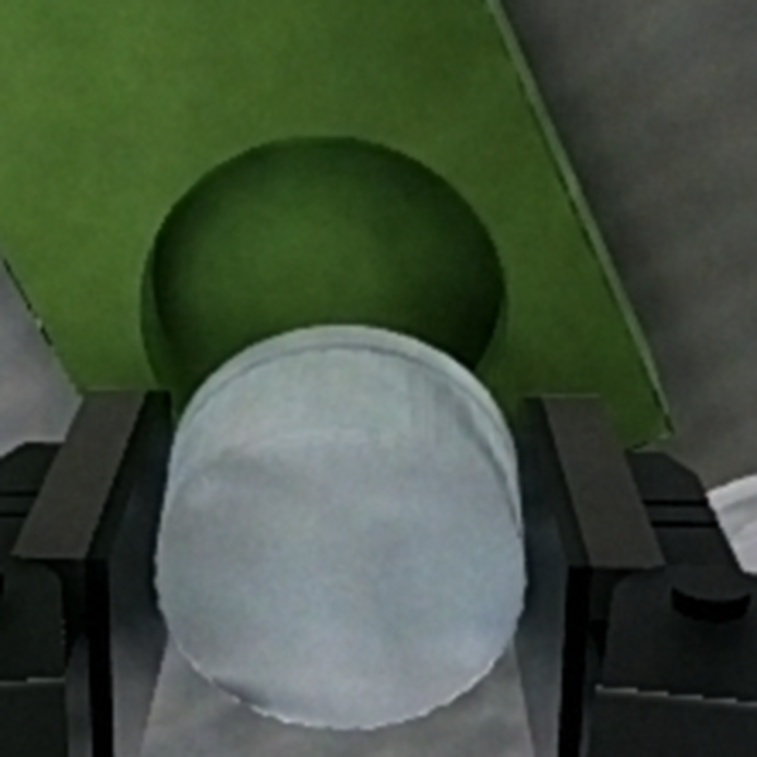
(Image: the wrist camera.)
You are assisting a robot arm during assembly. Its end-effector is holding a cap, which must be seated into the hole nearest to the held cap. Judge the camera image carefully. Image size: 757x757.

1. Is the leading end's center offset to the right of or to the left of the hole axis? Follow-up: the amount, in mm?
Right, 3.3 mm
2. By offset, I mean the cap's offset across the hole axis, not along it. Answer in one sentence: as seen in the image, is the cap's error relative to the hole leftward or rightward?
Its error is rightward.
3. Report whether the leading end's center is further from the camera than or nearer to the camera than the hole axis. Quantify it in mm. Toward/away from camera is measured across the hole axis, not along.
Further, 6.7 mm
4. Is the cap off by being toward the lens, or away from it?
Away from the lens, 6.7 mm.
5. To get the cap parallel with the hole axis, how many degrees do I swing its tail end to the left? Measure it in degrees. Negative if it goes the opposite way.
+1
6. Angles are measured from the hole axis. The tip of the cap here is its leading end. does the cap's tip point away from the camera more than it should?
no
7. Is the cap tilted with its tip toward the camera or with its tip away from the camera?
It's tilted 6° with its tip toward the camera.
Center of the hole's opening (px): (322, 316)
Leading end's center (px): (343, 480)
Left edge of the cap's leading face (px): (167, 464)
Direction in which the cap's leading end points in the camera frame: [0.03, -0.48, 0.88]
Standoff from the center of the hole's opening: 21.0 mm
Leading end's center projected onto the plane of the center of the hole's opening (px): (350, 383)
